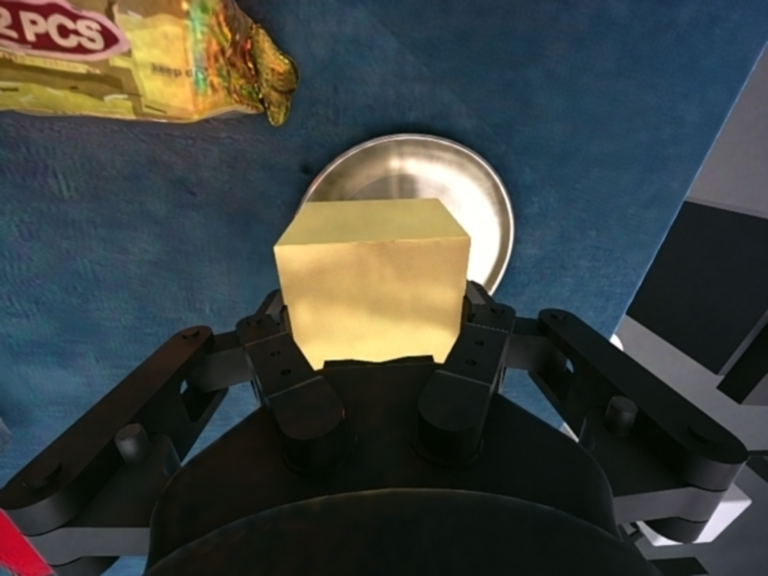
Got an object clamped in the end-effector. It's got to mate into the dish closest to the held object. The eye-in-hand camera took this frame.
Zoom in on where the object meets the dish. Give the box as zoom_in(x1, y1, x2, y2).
zoom_in(150, 80, 600, 530)
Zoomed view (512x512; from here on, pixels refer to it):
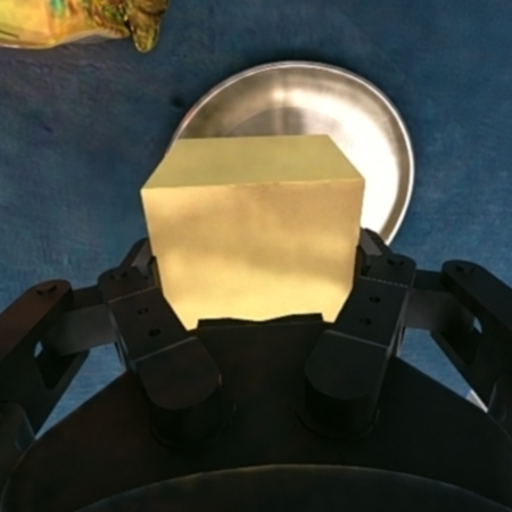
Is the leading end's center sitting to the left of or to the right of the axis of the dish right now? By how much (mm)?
18.0 mm left
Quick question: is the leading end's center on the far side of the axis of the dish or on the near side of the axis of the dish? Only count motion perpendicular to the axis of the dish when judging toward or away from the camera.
near side
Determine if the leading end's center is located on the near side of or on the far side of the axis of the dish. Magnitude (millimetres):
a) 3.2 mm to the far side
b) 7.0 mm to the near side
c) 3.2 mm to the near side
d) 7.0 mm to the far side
b
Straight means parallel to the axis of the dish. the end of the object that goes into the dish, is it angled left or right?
right
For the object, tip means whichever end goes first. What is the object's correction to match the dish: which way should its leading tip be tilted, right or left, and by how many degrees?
Left, 4 degrees
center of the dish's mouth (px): (291, 202)
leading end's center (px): (255, 204)
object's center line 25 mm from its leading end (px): (257, 225)
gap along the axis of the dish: 3.2 mm
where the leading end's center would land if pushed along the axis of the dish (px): (255, 202)
